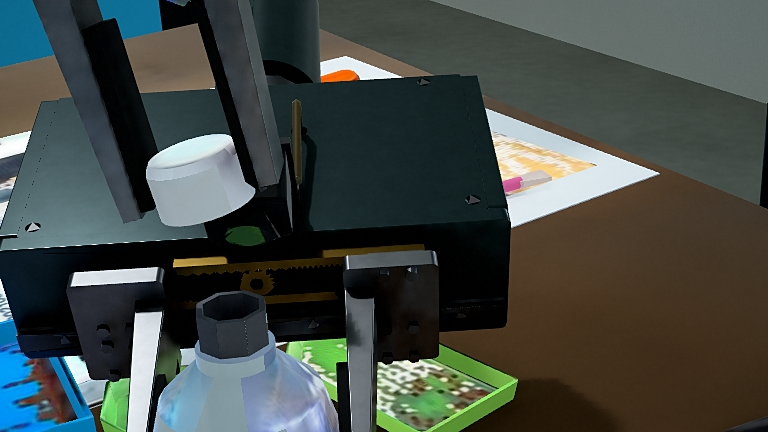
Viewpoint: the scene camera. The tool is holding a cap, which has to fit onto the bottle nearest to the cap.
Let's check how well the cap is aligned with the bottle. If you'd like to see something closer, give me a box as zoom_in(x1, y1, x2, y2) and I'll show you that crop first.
zoom_in(60, 110, 330, 380)
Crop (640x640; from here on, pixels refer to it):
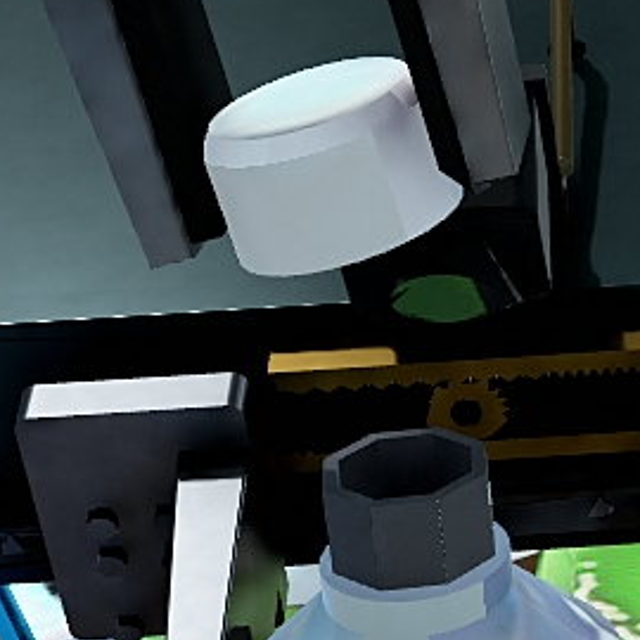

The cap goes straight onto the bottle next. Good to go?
No. Swing the cap's top 11 degrees right and 3 degrees closer to the camera, pivoting on its lower end. Move the cap 2.2 mm right and 1.2 mm farther from the camera. Then push it straight on.

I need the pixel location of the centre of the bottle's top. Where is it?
(404, 465)

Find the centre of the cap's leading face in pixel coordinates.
(351, 223)

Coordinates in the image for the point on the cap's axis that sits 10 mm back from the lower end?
(318, 126)

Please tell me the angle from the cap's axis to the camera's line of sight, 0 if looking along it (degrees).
72 degrees

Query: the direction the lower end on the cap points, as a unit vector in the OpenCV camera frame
[0.26, 0.89, 0.37]

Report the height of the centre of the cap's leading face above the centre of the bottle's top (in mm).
26.7 mm

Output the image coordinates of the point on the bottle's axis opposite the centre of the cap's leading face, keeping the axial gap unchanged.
(374, 216)

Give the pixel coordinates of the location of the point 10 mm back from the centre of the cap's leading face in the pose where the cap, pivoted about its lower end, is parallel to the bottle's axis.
(339, 124)

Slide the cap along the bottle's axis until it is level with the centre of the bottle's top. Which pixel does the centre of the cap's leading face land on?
(382, 474)

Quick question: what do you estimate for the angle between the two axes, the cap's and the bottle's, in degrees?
12 degrees
